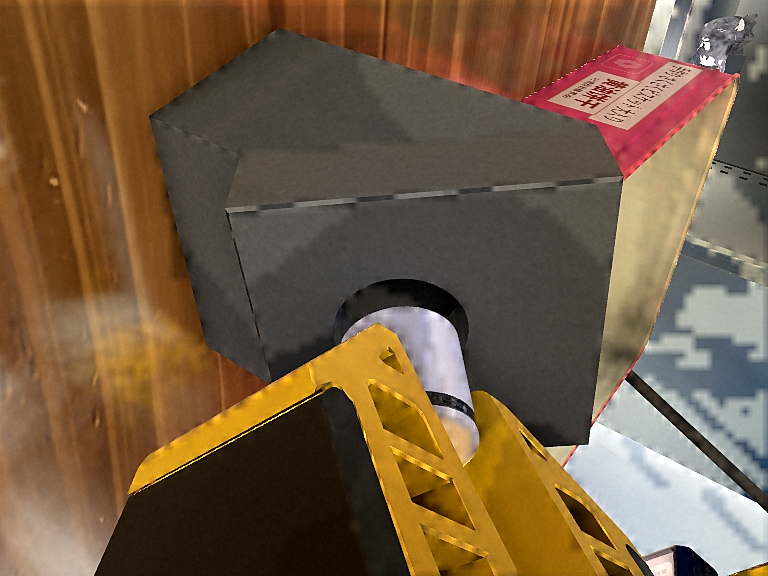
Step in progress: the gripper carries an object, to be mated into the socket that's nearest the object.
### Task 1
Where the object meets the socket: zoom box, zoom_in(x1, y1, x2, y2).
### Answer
zoom_in(280, 210, 530, 460)
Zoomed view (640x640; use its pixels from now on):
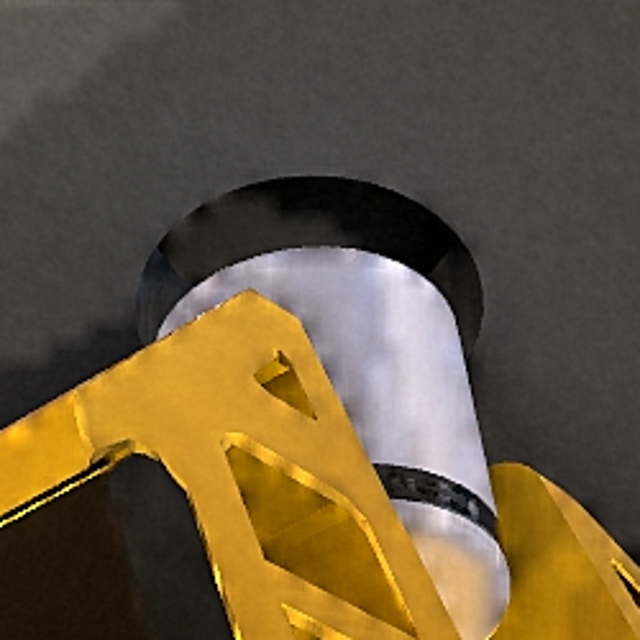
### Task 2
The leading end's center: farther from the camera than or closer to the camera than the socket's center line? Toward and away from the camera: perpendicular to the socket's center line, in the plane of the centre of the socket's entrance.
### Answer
Closer
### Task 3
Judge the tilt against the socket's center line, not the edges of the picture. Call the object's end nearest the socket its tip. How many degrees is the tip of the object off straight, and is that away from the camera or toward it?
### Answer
7°, toward the camera
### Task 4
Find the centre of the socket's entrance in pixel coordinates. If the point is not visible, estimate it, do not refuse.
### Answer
(309, 313)
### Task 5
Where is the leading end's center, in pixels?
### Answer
(304, 346)
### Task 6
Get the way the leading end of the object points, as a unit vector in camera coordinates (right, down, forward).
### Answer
[-0.09, -0.71, 0.70]
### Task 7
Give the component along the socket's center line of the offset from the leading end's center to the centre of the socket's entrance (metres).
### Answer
0.005 m
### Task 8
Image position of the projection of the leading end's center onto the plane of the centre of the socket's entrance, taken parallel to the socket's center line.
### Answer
(302, 296)
